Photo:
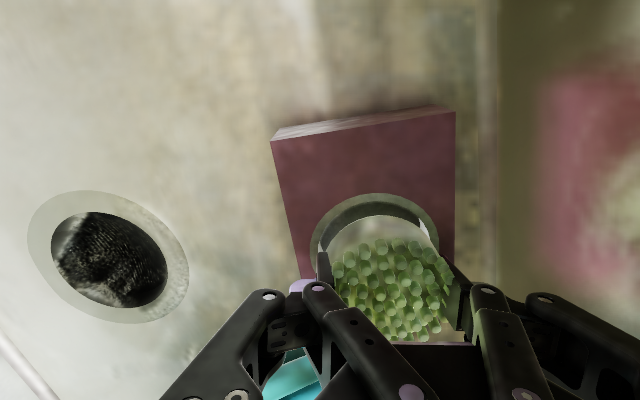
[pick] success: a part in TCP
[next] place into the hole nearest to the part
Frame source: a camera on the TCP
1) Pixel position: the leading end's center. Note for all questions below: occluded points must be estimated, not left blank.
[377, 260]
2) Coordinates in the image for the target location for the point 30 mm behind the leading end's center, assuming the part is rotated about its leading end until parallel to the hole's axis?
[386, 296]
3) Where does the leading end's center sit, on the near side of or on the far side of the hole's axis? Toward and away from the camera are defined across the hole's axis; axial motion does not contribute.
Far side
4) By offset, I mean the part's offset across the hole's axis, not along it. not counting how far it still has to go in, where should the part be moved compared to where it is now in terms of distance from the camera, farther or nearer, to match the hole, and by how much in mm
nearer, 4.9 mm
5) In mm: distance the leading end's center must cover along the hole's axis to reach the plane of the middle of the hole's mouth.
1.0 mm
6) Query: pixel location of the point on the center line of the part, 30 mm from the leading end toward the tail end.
[387, 297]
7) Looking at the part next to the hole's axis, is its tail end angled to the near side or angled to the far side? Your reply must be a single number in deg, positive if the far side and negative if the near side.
0.6
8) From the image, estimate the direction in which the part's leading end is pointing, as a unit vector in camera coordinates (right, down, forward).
[0.00, -0.40, 0.92]
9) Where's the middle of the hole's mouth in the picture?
[373, 252]
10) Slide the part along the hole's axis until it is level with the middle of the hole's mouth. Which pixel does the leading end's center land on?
[376, 259]
